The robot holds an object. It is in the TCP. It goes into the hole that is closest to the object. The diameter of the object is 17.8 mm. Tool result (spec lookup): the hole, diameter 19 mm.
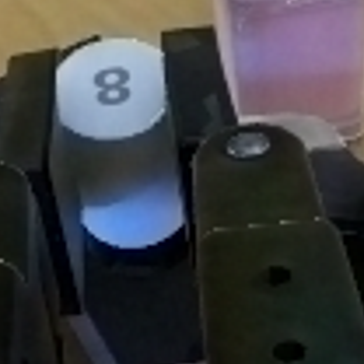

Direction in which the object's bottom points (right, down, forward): [0.14, 0.52, 0.84]
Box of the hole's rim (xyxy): [86, 184, 202, 275]
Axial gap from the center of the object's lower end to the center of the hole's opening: 11.8 mm
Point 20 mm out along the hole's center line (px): (126, 144)
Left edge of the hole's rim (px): (86, 240)
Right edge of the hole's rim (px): (201, 217)
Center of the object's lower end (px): (134, 197)
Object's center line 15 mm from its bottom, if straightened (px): (120, 129)
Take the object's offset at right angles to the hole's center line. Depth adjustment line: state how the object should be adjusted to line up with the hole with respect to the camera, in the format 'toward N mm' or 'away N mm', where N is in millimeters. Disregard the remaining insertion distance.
away 3.4 mm
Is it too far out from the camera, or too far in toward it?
Too far in toward the camera, 3.4 mm.
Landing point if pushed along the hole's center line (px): (144, 245)
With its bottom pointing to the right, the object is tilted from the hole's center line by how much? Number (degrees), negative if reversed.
0
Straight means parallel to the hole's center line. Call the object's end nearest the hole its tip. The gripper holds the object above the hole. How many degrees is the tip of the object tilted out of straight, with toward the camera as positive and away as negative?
-9°
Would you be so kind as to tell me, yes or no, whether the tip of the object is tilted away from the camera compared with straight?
Yes
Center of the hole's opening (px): (143, 228)
